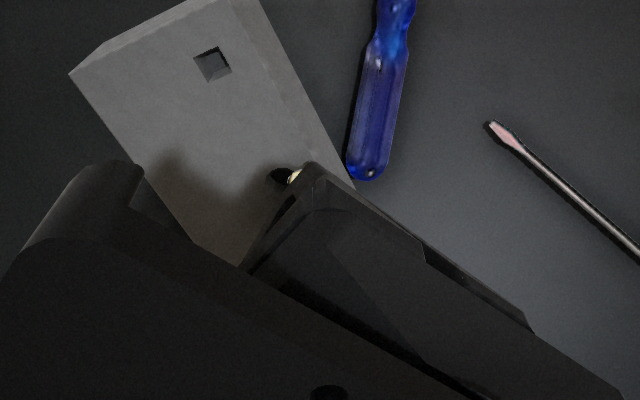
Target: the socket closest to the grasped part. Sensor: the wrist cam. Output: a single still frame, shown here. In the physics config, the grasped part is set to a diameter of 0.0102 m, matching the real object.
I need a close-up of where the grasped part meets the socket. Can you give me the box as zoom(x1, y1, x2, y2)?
zoom(230, 100, 360, 230)
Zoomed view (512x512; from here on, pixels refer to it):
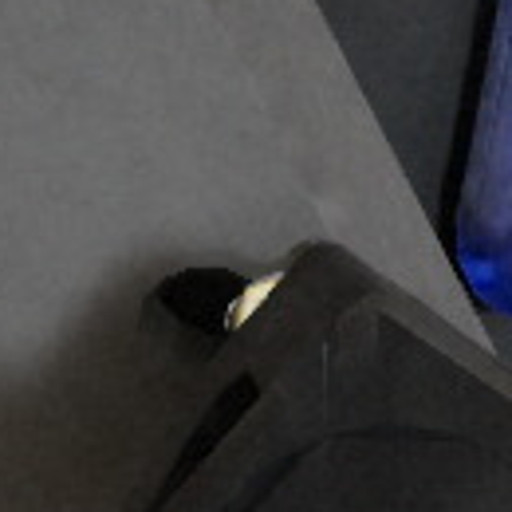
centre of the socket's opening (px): [210, 329]
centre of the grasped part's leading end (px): [292, 318]
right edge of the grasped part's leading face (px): [360, 327]
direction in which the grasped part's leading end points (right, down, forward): [0.00, -0.61, 0.80]
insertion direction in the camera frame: [0.06, -0.57, 0.82]
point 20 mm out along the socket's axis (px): [178, 489]
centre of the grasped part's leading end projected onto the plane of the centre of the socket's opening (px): [293, 313]
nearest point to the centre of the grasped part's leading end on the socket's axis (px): [209, 334]
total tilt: 4°
